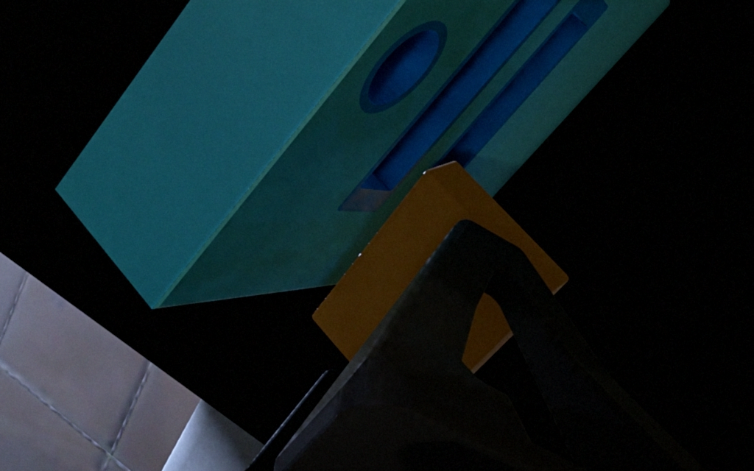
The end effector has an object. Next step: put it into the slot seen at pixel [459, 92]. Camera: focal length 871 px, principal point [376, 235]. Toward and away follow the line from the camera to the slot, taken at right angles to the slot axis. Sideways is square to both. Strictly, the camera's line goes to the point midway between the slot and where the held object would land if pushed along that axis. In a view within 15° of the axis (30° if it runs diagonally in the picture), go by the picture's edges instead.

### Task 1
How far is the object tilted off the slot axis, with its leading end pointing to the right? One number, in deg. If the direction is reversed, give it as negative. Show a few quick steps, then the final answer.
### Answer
Leading end at [379, 241]
30 mm back along its center line: [473, 344]
If it were straight, that would be at [474, 342]
The difference has a component of 2.9 px to the left
At about 4.77 px/mm, that's 2.9 / 4.77 = 0.6 mm
Its rear end leans asin(0.6 / 30) = 1° that way, so its leading end points to the right
Answer: 1
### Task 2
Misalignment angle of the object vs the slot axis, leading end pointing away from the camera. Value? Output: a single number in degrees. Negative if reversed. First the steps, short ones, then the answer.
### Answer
Leading end at [379, 241]
30 mm back along its center line: [473, 344]
If it were straight, that would be at [474, 342]
The difference has a component of 1.0 px further from the camera
At about 0.76 px/mm, that's 1.0 / 0.76 = 1.3 mm
Its rear end leans asin(1.3 / 30) = 2° that way, so its leading end points nearer to the camera
Answer: -2
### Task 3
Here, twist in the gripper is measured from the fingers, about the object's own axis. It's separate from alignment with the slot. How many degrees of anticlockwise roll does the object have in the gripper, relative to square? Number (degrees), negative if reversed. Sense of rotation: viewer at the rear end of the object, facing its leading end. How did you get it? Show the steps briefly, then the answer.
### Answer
Across its leading end, its midline runs from [326, 308] to [441, 163]
Square in the fingers, that would run from [326, 308] to [441, 163]
So it's rolled about 0°
Answer: 0
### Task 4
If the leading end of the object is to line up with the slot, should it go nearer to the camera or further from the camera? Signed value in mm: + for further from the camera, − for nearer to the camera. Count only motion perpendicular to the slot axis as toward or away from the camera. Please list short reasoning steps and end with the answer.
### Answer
Leading end at [379, 241], slot at [459, 92]
Gap along the axis ≈ 3.1 mm
Pushed straight in, it lands at [370, 231]
Its miss has a component of 35.3 px further from the camera
Scale that way ≈ 1.55 px/mm
Offset = 35.3 / 1.55 = 22.8 mm
Answer: -22.8
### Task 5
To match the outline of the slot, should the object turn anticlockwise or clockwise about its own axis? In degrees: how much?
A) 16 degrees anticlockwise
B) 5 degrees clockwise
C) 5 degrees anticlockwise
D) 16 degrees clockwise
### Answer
D
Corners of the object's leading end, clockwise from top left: [425, 169], [456, 158], [342, 300], [309, 317]
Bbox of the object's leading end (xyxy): [309, 158, 456, 317]
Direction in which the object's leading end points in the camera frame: [-0.65, -0.72, 0.24]
